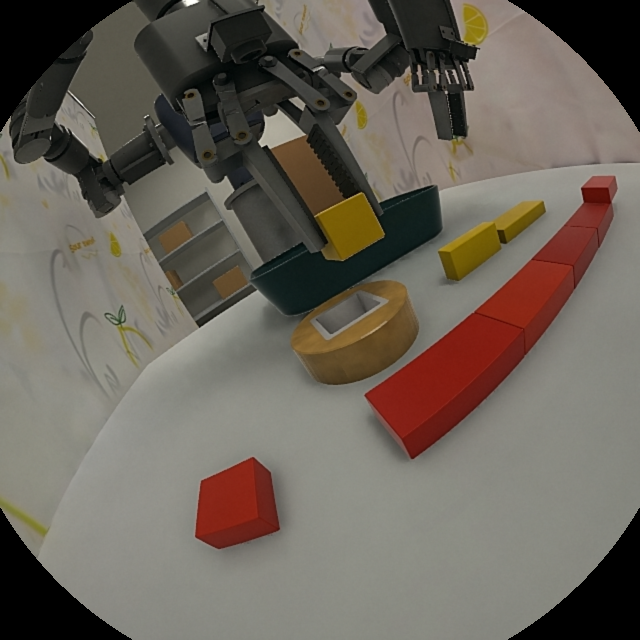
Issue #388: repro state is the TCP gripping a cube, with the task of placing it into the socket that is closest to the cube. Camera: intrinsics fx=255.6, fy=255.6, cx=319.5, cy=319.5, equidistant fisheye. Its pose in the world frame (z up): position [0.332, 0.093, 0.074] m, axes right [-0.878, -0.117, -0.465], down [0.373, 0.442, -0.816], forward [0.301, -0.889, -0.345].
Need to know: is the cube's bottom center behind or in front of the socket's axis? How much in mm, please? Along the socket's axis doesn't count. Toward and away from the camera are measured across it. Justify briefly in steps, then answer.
Bottom at [354, 248], socket at [345, 311]
Gap along the axis ≈ 28.3 mm
Pushed straight in, it lands at [374, 290]
Its miss has a component of 6.0 px away from the viewer
Scale that way ≈ 0.6 px/mm
Offset = 6.0 / 0.6 = 10.0 mm
Final answer: 10.0 mm behind
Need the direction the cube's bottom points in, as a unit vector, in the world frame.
[-0.02, 0.00, -1.00]
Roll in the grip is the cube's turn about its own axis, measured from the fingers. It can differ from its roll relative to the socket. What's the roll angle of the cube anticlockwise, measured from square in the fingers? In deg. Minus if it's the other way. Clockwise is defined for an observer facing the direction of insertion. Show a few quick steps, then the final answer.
Across its bottom, its midline runs from [333, 261] to [374, 237]
Square in the fingers, that would run from [333, 261] to [374, 237]
So it's rolled about 0°
Final answer: 0
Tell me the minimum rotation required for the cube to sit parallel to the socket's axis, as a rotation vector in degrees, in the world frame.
[0, -1, 0]
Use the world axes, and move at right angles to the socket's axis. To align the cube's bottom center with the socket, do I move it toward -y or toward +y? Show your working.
Move to the right ≈ -20.5 mm, along [-0.99, -0.14, 0.00]
Move away from the viewer ≈ -10.0 mm, along [0.14, -0.99, 0.00]
y: -20.5 × -0.14 + -10.0 × -0.99 = 12.8 mm
Final answer: +y
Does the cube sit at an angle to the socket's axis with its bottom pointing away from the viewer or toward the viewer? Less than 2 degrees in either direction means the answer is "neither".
neither
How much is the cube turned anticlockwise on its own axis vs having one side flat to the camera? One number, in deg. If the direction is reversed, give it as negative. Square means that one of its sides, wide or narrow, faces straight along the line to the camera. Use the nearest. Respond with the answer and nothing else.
20
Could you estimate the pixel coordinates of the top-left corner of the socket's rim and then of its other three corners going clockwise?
[315, 319], [357, 293], [381, 302], [330, 335]
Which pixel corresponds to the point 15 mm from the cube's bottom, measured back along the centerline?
[342, 225]
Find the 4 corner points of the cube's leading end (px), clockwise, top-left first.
[326, 260], [363, 238], [386, 235], [342, 261]
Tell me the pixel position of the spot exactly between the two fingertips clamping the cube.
[344, 229]
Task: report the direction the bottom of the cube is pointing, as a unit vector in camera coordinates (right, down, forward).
[0.48, 0.81, 0.34]
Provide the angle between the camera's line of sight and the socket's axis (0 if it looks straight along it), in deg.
69
